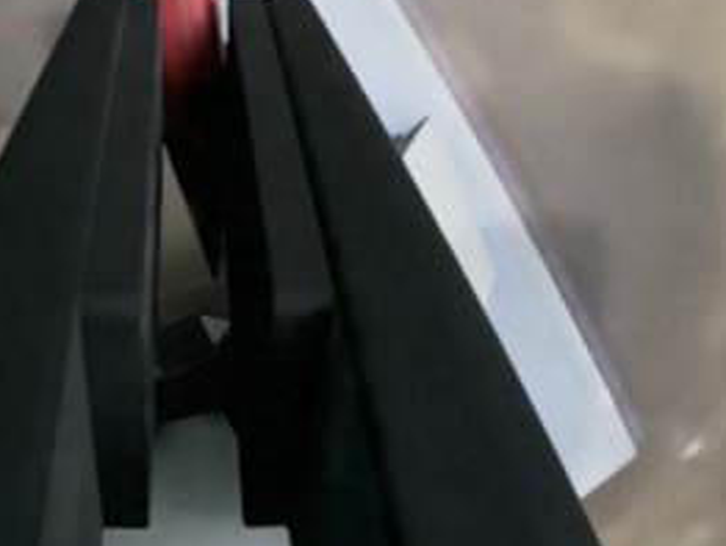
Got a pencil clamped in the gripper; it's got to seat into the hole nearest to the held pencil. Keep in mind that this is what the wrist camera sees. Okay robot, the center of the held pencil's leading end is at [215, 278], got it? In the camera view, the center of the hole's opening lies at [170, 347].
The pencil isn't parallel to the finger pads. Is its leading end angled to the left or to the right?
Right
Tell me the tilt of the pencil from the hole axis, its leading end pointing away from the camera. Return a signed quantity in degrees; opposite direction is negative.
+7
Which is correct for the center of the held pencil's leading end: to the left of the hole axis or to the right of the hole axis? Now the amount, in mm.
6.9 mm right
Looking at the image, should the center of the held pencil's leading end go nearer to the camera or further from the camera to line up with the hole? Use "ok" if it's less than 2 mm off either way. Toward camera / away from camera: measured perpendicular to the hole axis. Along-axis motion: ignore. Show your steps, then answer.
Leading end at [215, 278], hole at [170, 347]
Gap along the axis ≈ 1.6 mm
Pushed straight in, it lands at [221, 292]
Its miss has a component of 28.1 px further from the camera
Scale that way ≈ 3.42 px/mm
Offset = 28.1 / 3.42 = 8.2 mm
So: Nearer
